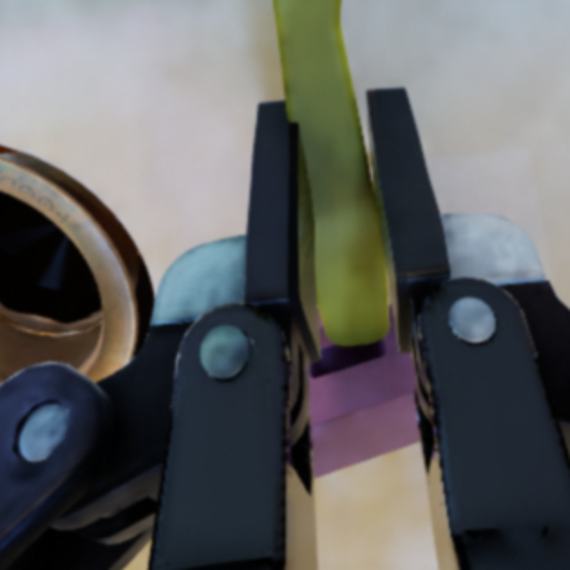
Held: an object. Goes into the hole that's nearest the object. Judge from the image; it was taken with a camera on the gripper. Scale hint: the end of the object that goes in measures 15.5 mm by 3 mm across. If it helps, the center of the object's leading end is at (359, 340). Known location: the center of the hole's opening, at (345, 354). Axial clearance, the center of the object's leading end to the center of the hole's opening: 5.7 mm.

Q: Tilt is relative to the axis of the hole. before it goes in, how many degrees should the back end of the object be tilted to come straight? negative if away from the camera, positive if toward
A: +3°
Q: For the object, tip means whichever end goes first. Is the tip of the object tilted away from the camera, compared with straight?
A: No
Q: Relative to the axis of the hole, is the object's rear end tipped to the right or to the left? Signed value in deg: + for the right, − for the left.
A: 1
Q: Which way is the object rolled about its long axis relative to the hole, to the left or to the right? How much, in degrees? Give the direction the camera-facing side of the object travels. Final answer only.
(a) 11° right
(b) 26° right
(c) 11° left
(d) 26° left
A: c
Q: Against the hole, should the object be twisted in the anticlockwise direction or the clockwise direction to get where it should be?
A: anticlockwise
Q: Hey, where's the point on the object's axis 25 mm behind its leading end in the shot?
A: (348, 268)
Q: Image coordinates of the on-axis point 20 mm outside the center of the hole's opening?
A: (336, 306)
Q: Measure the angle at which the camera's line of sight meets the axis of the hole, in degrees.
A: 29
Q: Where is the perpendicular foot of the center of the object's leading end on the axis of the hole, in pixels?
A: (343, 341)
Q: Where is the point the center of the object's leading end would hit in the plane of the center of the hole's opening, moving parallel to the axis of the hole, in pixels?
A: (361, 353)
